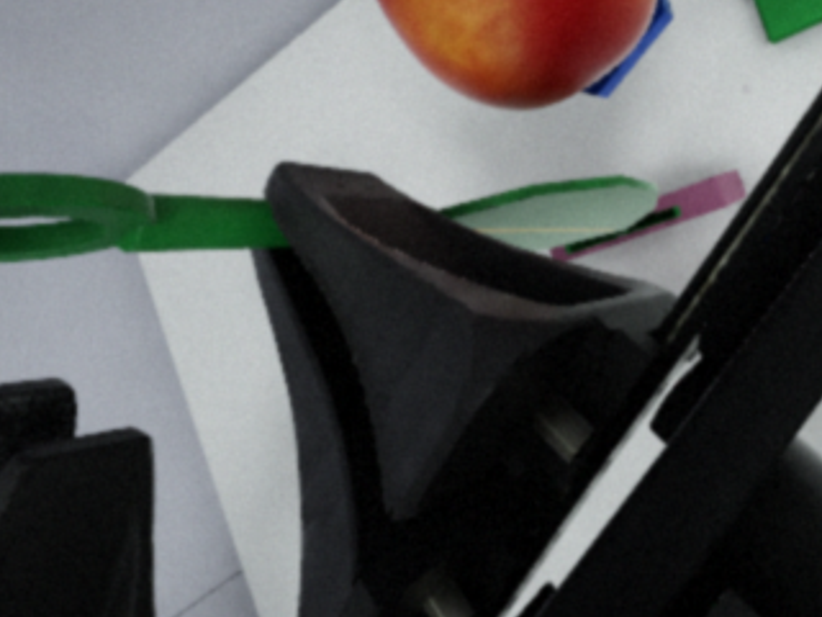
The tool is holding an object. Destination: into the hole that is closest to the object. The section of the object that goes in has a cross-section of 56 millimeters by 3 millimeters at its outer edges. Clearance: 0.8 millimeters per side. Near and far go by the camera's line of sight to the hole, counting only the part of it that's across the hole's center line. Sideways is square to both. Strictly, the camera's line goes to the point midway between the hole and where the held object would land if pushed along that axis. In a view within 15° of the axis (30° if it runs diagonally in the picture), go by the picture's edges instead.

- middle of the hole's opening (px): (619, 231)
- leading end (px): (624, 226)
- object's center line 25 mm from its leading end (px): (597, 226)
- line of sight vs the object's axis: 26°
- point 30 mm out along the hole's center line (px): (588, 244)
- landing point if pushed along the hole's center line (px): (629, 224)
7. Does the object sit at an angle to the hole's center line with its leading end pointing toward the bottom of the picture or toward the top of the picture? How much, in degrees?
down, 9°
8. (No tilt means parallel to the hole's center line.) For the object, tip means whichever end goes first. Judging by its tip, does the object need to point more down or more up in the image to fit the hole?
up
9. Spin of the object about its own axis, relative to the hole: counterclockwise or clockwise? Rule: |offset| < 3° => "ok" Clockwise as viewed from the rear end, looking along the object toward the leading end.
ok
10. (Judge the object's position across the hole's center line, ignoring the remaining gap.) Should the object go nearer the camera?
No
